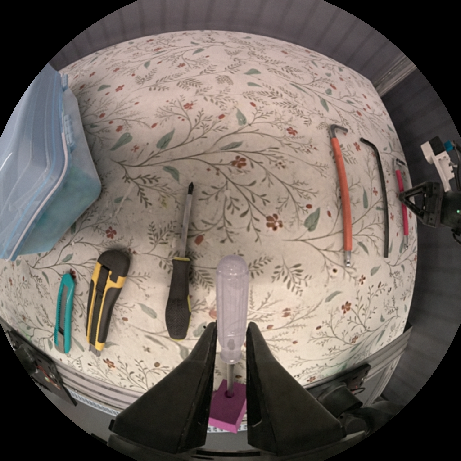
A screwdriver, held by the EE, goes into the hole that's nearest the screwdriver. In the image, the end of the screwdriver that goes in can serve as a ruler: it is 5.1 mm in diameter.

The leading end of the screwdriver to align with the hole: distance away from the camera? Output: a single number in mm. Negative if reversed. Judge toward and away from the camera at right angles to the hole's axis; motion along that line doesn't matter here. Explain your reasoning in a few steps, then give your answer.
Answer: Leading end at [230, 396], hole at [229, 394]
Gap along the axis ≈ 11.2 mm
Pushed straight in, it lands at [230, 399]
Its miss has a component of 5.9 px closer to the camera
Scale that way ≈ 0.8 px/mm
Offset = 5.9 / 0.8 = 7.4 mm
So: +7.4
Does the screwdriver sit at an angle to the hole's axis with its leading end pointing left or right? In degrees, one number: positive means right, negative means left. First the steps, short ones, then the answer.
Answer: Leading end at [230, 396]
50 mm back along its center line: [230, 372]
If it were straight, that would be at [226, 373]
The difference has a component of 4.1 px right
At about 1.35 px/mm, that's 4.1 / 1.35 = 3.0 mm
Its rear end leans asin(3.0 / 50) = 3° that way, so its leading end points left
So: -3
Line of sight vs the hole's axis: 23°
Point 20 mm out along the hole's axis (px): [228, 386]
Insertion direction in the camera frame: [0.05, 0.98, 0.21]
